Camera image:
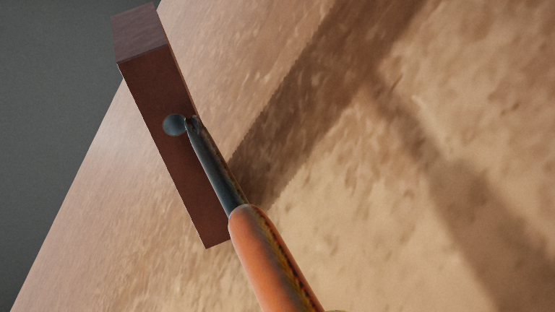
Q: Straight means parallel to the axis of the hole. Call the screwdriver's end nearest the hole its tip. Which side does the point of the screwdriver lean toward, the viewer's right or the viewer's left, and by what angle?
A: The viewer's left, 5.1°
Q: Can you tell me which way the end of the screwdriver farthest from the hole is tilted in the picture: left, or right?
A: Right
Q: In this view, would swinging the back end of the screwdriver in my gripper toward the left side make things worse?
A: No
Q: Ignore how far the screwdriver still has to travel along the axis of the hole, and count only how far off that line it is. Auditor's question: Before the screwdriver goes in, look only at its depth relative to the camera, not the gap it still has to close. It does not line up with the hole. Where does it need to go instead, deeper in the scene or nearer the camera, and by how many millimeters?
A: Deeper in the scene, 1.2 mm
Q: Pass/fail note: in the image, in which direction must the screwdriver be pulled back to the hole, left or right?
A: Left
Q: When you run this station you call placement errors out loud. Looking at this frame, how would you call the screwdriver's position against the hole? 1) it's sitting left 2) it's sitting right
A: 2
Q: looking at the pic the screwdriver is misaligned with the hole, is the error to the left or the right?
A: to the right
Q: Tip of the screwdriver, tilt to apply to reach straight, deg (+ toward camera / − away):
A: -4.6°
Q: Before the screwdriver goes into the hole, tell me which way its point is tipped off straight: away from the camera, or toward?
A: Toward
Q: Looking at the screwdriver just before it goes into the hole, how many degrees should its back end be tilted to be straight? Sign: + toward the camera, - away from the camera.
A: +4.6°
